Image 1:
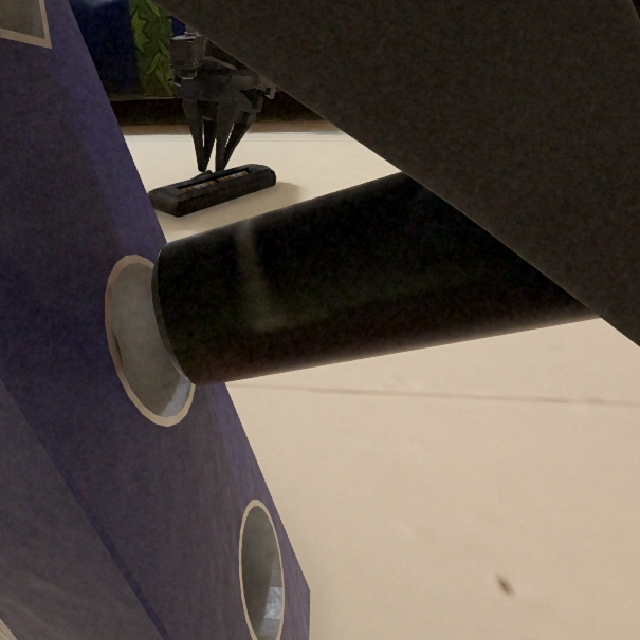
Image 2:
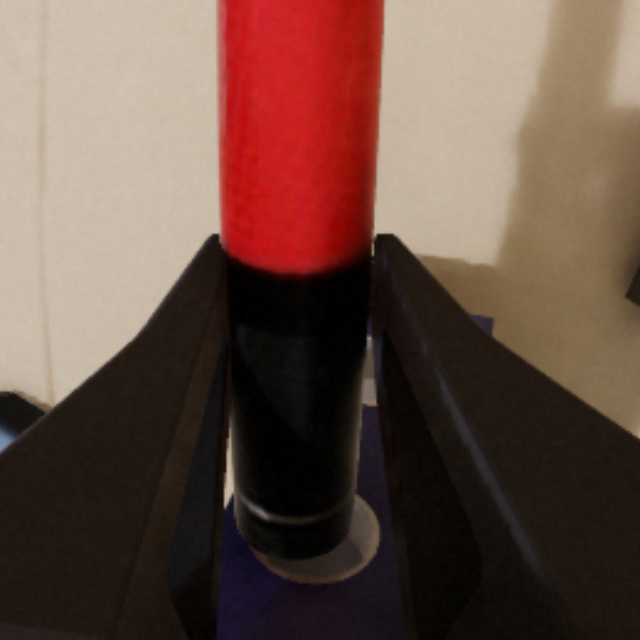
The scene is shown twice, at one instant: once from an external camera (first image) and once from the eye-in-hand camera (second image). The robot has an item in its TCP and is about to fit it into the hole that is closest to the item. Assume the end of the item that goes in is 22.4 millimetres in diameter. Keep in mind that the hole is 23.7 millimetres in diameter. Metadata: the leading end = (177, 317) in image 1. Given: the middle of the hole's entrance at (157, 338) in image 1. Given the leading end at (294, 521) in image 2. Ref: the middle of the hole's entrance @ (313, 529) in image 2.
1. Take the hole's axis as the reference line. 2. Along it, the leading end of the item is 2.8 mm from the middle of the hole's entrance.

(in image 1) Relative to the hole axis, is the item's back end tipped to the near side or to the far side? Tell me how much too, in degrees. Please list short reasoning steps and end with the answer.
If it were straight, the item would be seen about 66° from end-on
It's seen about 71° from end-on
Its back end leans 71 - 66 = 5° to the far side, so its leading end points to the near side
=> far side, 5 degrees

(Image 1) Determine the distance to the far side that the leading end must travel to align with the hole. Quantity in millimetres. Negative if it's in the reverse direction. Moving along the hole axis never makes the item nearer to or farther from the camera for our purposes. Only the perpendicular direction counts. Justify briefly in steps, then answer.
Image 1: leading end at (177, 317), hole at (157, 338)
Image 2: leading end at (294, 521), hole at (313, 529)
Let g be the gap along the axis, d the offset away from image 1's camera, and s the offset downward in image 1
s ≈ -2.4 mm
In image 1 it looks 3.9 mm out along the axis: 0.89 g + 0.46 d + 0.01 s = 3.9
In image 2 it looks -3.9 mm across the axis (right is positive): -0.86 d + 0.51 s = -3.9
Solving: g = 2.8 mm, d = 3.1 mm
=> -3.1
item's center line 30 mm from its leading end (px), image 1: (388, 267)
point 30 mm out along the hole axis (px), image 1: (370, 284)
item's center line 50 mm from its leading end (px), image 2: (295, 318)
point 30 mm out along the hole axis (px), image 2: (326, 434)
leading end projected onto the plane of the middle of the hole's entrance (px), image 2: (293, 529)
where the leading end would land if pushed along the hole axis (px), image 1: (162, 321)

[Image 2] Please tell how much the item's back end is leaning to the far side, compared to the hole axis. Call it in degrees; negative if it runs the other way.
4

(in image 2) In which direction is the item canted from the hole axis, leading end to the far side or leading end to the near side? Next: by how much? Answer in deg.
near side, 4 degrees

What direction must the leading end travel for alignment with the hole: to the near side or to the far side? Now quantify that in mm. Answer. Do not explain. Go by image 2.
far side, 0.4 mm
